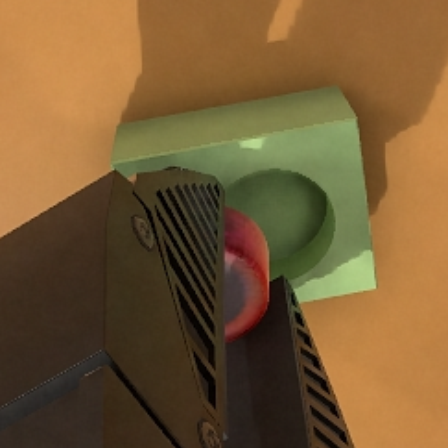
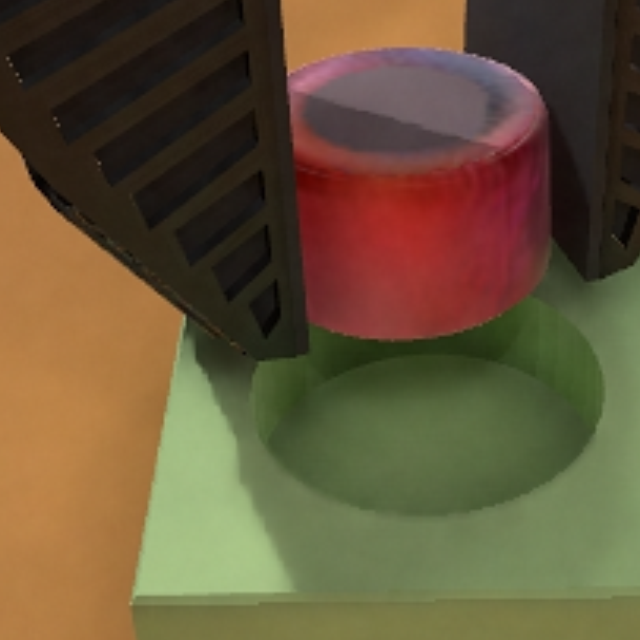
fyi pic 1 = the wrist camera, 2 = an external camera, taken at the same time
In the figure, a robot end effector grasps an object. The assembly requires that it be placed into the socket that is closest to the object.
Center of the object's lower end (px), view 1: (212,251)
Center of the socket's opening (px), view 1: (271,227)
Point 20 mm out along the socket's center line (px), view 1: (284,282)
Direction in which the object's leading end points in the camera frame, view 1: [0.03, -0.32, 0.95]
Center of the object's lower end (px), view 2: (405,265)
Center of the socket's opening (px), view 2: (428,386)
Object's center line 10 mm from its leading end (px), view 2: (399,162)
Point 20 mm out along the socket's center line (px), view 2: (423,183)
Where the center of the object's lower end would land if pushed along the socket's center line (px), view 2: (406,277)
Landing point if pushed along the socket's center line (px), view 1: (211,247)
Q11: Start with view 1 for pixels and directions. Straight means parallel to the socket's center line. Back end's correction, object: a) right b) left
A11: a
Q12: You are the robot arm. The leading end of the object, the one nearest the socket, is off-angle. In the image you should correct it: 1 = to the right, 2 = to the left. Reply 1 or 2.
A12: 2
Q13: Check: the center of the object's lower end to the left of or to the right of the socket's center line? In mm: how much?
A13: 13.6 mm left
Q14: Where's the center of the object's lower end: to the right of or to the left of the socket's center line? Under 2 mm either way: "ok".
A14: Left
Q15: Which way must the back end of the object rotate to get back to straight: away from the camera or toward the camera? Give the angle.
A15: Toward the camera, 2°
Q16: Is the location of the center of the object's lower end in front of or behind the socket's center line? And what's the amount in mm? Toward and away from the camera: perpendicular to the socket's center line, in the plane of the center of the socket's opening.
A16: 2.4 mm behind
